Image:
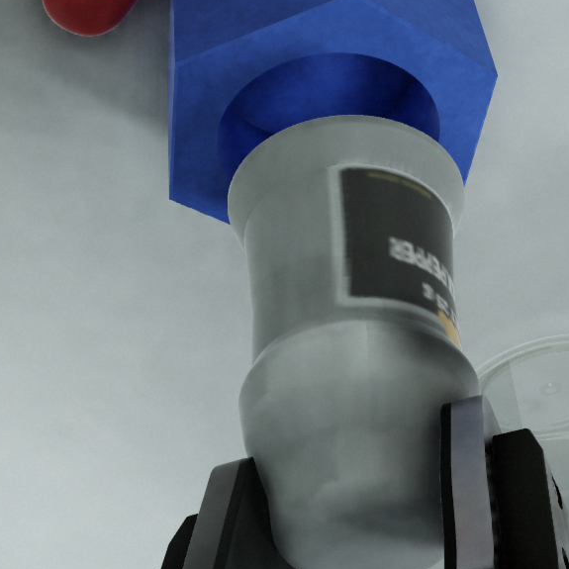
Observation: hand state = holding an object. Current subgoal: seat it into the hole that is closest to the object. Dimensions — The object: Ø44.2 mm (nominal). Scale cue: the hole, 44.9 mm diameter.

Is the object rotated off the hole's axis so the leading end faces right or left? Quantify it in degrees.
3.9° right

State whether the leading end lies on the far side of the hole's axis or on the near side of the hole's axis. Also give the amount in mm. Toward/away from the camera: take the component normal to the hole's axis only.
2 mm to the near side
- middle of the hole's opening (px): (329, 141)
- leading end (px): (346, 199)
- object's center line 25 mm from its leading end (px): (353, 304)
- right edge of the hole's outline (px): (439, 123)
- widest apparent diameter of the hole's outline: 224 px
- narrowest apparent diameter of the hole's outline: 163 px
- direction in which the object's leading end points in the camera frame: [-0.07, -0.73, 0.68]
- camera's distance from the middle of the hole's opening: 23.0 cm
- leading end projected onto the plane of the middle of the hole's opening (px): (335, 132)
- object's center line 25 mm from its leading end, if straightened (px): (363, 303)
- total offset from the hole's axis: 3 mm
